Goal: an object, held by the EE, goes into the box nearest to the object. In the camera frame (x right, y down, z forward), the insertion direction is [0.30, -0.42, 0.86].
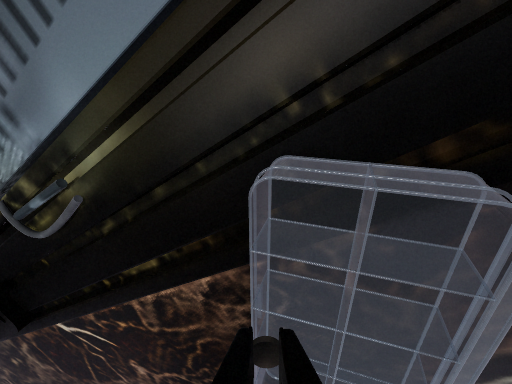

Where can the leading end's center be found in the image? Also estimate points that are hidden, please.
(266, 346)
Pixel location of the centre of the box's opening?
(293, 343)
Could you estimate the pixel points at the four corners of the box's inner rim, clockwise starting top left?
(252, 308), (343, 332), (333, 377), (253, 352)
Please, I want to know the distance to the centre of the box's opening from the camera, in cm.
10.6 cm
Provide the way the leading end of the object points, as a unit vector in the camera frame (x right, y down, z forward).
[0.05, -0.29, 0.96]
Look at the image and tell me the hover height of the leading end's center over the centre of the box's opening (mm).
2.2 mm
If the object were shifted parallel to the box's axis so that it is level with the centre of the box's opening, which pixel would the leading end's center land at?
(267, 340)
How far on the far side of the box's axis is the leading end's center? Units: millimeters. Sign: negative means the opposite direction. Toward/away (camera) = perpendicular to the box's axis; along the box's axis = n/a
3.8
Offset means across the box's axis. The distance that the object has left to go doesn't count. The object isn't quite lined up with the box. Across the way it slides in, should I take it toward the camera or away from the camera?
toward
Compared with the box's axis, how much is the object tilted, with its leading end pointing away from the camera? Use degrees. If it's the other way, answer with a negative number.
11
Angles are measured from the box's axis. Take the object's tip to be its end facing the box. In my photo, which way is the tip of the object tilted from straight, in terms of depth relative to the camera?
Away from the camera
